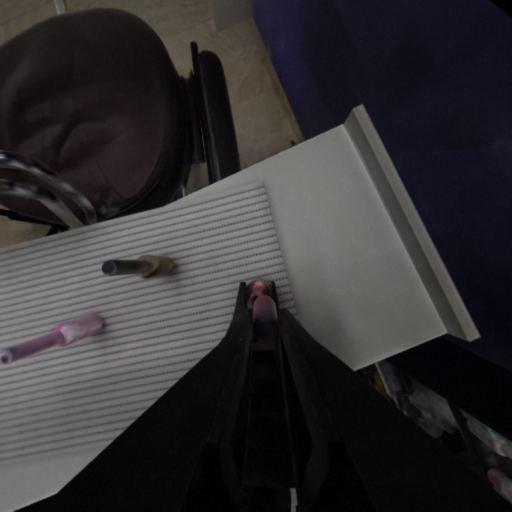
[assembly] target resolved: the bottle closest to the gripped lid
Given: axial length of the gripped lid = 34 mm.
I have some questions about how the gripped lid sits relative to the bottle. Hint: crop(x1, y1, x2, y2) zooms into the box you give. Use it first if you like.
crop(210, 240, 310, 340)
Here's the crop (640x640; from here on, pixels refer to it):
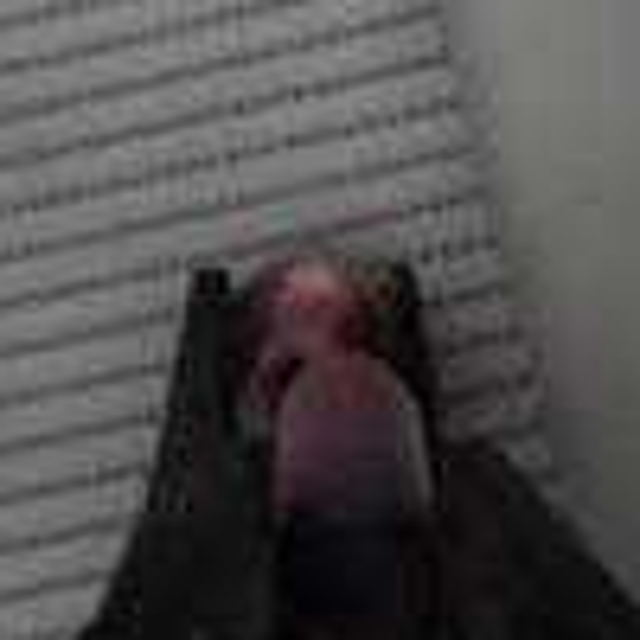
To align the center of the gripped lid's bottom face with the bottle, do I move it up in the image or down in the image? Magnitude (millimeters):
1.0 mm down
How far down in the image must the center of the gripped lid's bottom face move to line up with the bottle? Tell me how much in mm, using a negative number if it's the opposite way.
+1.0
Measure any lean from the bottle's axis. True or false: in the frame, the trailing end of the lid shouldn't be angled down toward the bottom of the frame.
True
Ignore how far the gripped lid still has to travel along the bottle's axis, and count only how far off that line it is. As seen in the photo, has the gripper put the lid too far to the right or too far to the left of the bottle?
It has put it too far to the right.
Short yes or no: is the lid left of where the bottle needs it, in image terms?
No
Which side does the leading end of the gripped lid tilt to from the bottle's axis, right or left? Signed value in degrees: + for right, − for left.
-1
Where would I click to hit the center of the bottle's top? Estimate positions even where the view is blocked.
(294, 393)
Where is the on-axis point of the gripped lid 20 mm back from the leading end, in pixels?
(353, 505)
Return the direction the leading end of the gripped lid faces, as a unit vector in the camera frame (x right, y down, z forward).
[0.03, -0.12, 0.99]
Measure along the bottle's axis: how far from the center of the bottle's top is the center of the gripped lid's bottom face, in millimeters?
Hard to tell from nearly end-on: roughly 13 to 28 mm. A side view would settle it.
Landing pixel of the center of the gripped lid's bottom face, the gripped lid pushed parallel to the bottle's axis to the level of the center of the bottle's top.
(348, 386)
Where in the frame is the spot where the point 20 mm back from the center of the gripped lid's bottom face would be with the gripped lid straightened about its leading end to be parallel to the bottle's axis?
(349, 473)
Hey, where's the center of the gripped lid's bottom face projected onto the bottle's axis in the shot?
(287, 425)
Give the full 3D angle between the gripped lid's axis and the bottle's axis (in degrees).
9
